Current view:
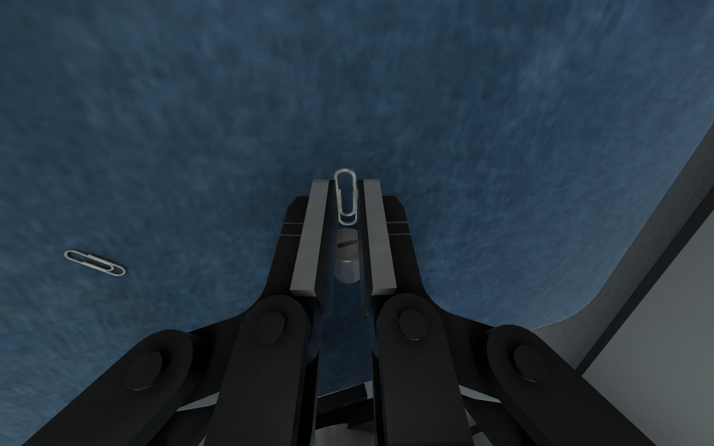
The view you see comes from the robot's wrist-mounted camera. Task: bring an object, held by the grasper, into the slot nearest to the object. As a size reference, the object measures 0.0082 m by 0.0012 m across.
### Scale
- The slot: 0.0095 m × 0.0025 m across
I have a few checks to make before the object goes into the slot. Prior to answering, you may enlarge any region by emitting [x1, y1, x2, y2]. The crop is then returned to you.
[300, 150, 420, 270]
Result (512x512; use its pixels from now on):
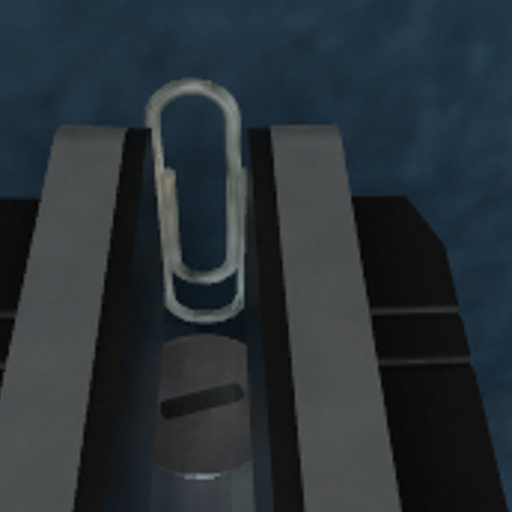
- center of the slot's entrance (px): [202, 400]
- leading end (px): [206, 320]
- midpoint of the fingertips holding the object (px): [200, 273]
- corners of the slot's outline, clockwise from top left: [158, 402], [239, 381], [246, 399], [163, 420]
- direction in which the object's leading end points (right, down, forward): [-0.01, 0.61, 0.79]
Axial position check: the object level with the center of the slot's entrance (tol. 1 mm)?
no
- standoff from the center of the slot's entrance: 15 mm
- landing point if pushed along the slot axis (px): [211, 402]
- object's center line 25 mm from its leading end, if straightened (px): [195, 122]
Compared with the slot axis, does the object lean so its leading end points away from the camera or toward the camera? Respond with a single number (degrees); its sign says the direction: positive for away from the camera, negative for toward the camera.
-1
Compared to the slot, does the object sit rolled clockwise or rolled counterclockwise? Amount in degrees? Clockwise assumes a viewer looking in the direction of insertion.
clockwise, 15°
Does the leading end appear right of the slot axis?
yes
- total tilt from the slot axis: 1°
